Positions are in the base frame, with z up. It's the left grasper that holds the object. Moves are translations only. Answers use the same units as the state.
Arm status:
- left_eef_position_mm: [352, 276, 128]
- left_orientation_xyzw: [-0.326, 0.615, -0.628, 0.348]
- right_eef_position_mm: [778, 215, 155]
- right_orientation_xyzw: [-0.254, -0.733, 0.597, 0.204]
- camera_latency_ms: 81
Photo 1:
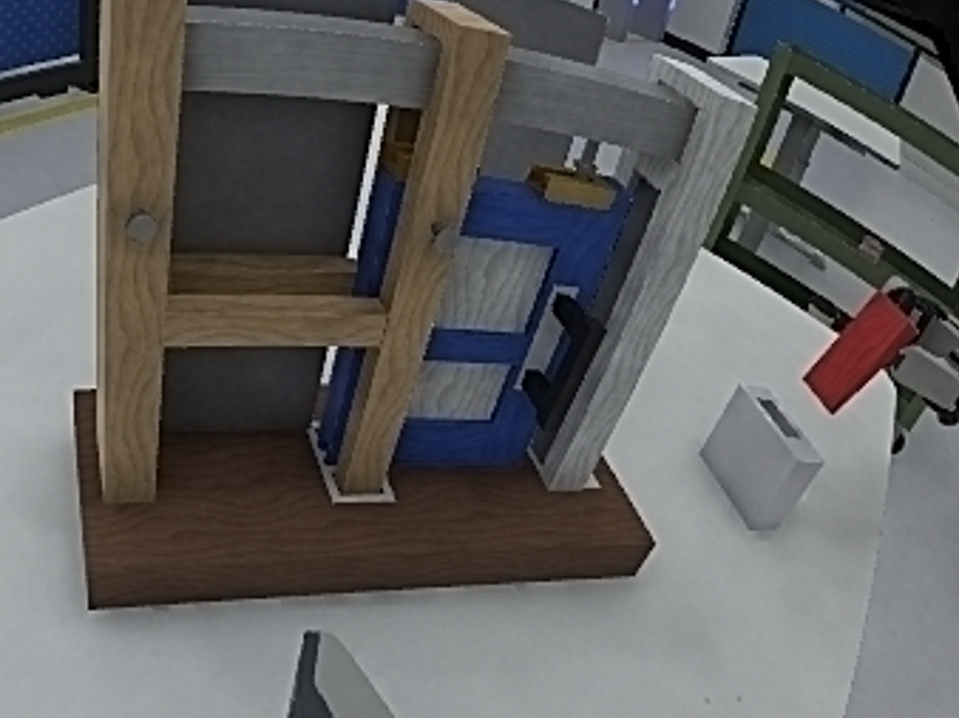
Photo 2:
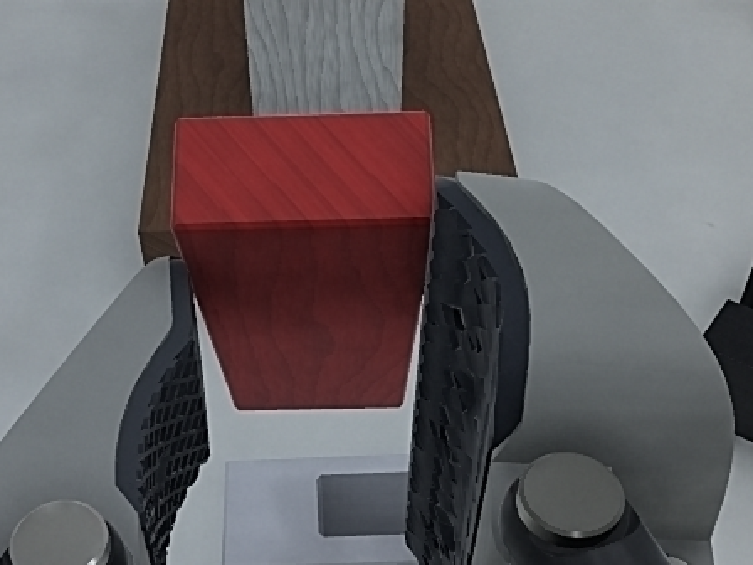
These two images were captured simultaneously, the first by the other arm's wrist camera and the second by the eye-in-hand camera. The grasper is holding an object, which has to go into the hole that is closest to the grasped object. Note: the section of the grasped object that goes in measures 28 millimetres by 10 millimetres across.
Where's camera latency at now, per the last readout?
81 ms
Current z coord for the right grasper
155 mm
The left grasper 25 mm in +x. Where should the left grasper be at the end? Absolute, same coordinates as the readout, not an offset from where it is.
[377, 276, 128]
